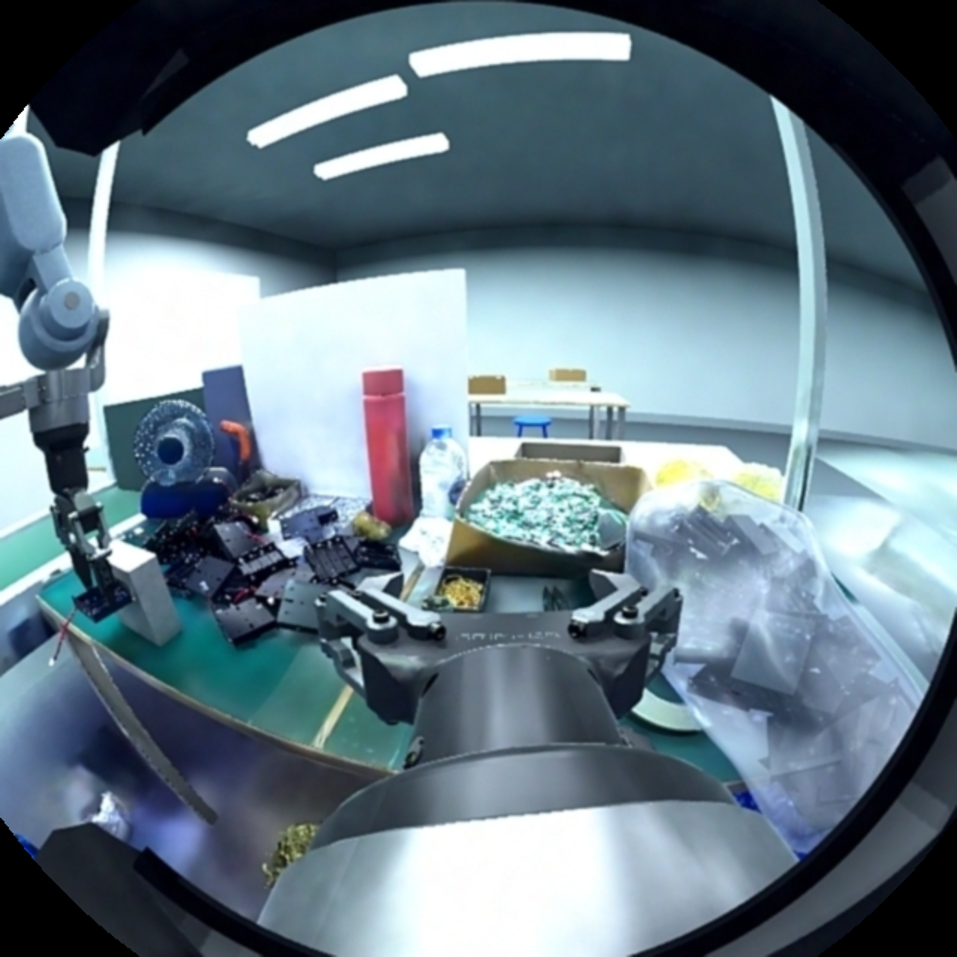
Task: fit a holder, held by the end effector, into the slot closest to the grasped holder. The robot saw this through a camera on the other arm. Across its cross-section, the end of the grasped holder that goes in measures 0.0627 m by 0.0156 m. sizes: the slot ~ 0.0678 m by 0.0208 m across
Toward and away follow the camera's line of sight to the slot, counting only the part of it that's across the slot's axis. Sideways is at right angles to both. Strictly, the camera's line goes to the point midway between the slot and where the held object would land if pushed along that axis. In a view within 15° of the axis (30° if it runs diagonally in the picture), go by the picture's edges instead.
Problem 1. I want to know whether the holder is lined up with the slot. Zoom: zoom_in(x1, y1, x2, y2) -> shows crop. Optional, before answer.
zoom_in(30, 530, 180, 680)
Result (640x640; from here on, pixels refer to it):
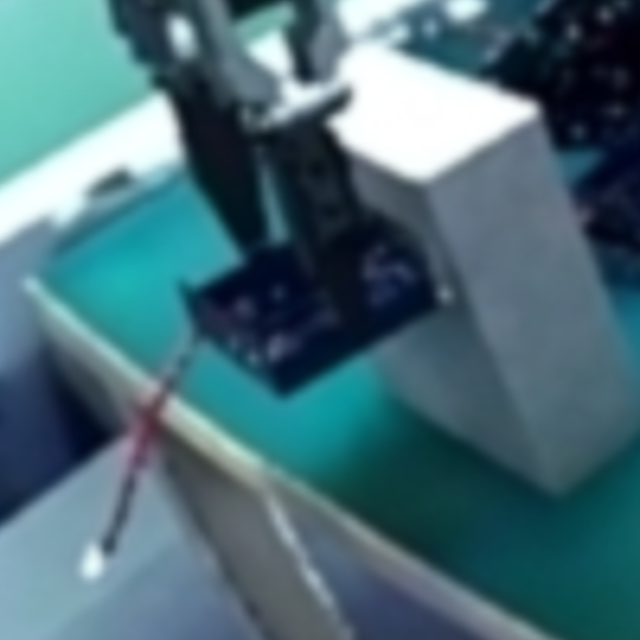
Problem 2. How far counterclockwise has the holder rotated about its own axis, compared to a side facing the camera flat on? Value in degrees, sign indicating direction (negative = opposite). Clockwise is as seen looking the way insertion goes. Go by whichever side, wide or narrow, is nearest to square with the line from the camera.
-25
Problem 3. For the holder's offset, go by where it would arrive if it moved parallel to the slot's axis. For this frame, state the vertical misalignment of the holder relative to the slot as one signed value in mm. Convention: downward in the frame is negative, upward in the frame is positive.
-3.3 mm
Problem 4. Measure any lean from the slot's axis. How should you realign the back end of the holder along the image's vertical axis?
Tilt it down
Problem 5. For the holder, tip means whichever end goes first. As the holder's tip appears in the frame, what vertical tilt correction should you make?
Tip tilted up
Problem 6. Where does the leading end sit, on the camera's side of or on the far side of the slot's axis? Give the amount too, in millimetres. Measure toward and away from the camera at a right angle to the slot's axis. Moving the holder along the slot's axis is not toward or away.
Can't tell exactly from this view: probably between 6.0 mm to the camera's side and 21.0 mm to the far side. A closer look or another angle would help.
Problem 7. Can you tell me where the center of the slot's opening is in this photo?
(382, 238)
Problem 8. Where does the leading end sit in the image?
(384, 251)
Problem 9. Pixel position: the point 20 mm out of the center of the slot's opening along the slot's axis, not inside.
(330, 271)
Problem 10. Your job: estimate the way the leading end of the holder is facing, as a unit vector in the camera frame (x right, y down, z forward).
[0.21, -0.24, 0.95]
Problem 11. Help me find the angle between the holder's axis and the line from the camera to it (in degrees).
70°
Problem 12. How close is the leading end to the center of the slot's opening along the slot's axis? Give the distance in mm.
2.3 mm
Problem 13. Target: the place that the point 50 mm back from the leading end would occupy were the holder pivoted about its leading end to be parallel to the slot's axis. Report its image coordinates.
(253, 337)
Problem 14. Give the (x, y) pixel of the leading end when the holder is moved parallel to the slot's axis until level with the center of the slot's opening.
(389, 247)
